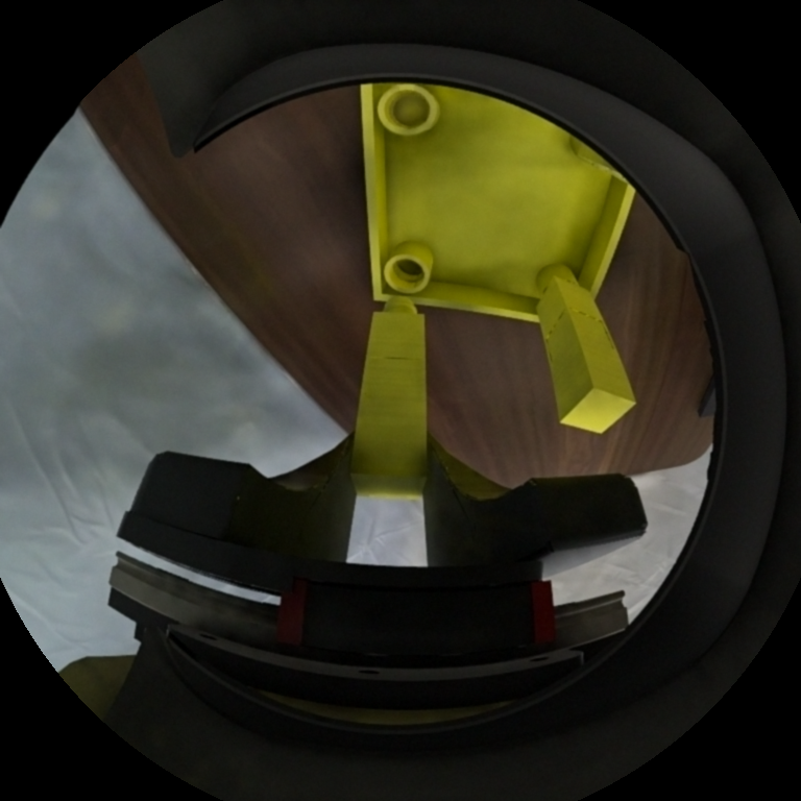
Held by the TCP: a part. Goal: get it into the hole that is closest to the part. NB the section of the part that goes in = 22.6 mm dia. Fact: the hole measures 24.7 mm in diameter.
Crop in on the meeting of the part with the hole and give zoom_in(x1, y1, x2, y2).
zoom_in(270, 220, 480, 430)
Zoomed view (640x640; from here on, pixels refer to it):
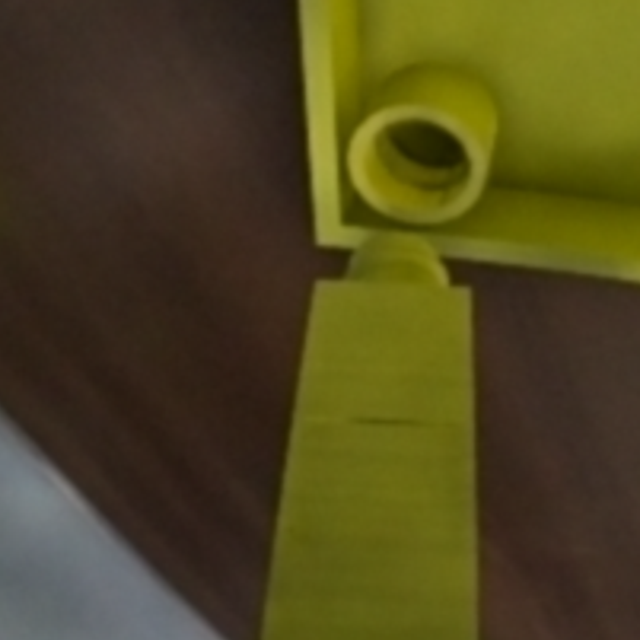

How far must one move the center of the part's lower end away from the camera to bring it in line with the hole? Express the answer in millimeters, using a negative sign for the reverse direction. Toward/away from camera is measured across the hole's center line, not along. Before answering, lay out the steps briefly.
Leading end at (395, 267), hole at (416, 166)
Gap along the axis ≈ 19.8 mm
Pushed straight in, it lands at (410, 220)
Its miss has a component of 53.9 px away from the camera
Scale that way ≈ 3.54 px/mm
Offset = 53.9 / 3.54 = 15.2 mm
Final answer: -15.2

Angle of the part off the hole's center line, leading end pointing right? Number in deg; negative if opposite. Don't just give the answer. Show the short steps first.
Leading end at (395, 267)
50 mm back along its center line: (384, 429)
If it were straight, that would be at (346, 423)
The difference has a component of 37.7 px right
At about 5.41 px/mm, that's 37.7 / 5.41 = 7.0 mm
Its back end leans asin(7.0 / 50) = 8° that way, so its leading end points left
Final answer: -8

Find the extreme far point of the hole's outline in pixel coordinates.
(402, 208)

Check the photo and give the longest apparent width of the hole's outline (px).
109 px

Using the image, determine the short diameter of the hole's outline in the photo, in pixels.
90 px

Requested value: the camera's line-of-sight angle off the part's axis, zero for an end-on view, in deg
37°

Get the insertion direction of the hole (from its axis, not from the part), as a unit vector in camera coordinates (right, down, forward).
[0.18, -0.79, 0.59]

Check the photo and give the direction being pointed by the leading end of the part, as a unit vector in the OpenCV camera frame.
[0.04, -0.81, 0.58]
